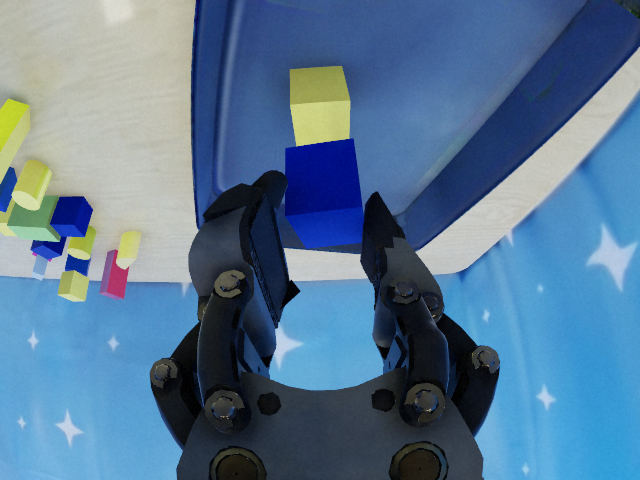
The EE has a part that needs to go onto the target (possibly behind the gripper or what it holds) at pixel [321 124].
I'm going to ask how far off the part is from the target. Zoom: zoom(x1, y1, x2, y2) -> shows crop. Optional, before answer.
zoom(210, 80, 410, 280)
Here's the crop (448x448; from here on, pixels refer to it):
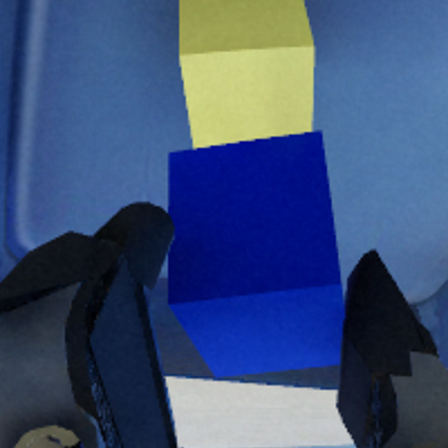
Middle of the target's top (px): [250, 100]
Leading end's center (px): [260, 196]
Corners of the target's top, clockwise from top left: [178, 55], [315, 45], [312, 142], [193, 150]
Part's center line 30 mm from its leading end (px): [269, 337]
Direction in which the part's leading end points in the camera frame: [-0.05, -0.93, 0.36]
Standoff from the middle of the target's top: 26.3 mm
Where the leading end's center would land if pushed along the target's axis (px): [251, 106]
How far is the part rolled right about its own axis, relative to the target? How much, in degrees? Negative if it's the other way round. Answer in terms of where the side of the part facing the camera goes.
-8
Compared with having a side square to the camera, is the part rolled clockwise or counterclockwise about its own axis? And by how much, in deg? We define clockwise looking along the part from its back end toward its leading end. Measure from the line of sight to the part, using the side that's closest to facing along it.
Counterclockwise, 7°
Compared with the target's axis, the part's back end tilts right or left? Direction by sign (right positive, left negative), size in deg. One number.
-1
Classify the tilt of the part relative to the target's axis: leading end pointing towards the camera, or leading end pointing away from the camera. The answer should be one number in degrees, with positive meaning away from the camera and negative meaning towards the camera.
-6
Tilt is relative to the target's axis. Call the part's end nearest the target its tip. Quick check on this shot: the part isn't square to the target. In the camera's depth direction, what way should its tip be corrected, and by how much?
Away from the camera, 6°
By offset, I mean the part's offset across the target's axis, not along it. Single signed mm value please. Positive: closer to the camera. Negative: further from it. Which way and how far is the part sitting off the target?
-1.7
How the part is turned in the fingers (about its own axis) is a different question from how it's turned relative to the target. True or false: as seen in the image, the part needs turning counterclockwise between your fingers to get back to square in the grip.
False
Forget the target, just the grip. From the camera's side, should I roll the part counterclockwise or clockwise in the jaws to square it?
clockwise
